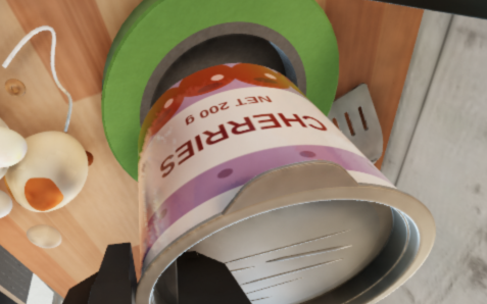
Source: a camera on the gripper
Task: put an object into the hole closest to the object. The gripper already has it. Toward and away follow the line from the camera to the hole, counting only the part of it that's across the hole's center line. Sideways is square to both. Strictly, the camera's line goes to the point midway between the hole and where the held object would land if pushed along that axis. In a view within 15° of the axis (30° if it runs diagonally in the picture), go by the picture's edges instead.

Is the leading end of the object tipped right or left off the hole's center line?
Right

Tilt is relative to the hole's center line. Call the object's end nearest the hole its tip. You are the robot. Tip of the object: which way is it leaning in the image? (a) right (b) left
a

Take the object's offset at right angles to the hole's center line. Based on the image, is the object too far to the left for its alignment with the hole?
Yes

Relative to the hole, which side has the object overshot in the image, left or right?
Left

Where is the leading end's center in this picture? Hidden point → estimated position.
(224, 148)

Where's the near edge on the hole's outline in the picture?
(187, 50)

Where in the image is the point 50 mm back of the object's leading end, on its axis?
(273, 273)

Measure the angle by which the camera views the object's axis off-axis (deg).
39°

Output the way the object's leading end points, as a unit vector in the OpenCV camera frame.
[-0.12, -0.65, 0.75]

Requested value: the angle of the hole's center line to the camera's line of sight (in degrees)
34°

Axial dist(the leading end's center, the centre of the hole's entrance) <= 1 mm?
No

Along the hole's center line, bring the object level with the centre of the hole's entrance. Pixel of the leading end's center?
(207, 117)

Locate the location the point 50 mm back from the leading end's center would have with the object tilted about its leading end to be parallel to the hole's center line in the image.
(290, 268)

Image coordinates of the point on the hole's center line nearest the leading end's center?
(245, 145)

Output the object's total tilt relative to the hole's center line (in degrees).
5°
